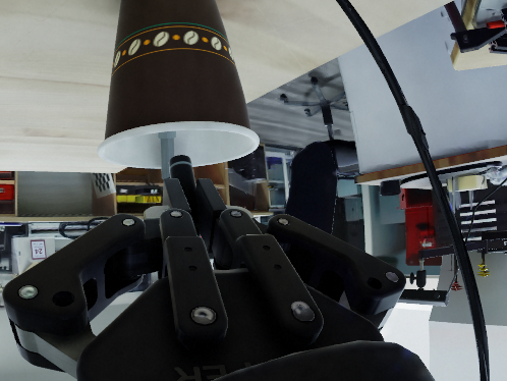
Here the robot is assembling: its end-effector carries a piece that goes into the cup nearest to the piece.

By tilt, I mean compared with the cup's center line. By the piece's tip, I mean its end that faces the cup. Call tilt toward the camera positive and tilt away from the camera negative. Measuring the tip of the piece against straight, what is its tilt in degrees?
-24°

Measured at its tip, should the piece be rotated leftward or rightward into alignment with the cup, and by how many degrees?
Rightward, 4°

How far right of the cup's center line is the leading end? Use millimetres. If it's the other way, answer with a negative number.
0.2

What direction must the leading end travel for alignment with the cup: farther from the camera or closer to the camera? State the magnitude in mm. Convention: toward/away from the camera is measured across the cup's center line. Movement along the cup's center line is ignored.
Hard to tell from this view: probably between 8.0 mm closer and 3.0 mm farther. A closer look or another angle would help.
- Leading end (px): [179, 161]
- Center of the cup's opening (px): [178, 153]
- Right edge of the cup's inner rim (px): [253, 148]
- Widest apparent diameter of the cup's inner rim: 151 px
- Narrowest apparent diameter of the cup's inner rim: 36 px
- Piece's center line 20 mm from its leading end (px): [184, 192]
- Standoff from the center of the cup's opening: 3.8 mm
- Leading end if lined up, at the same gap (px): [179, 159]
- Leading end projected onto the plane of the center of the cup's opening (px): [179, 154]
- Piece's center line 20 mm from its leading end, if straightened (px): [182, 197]
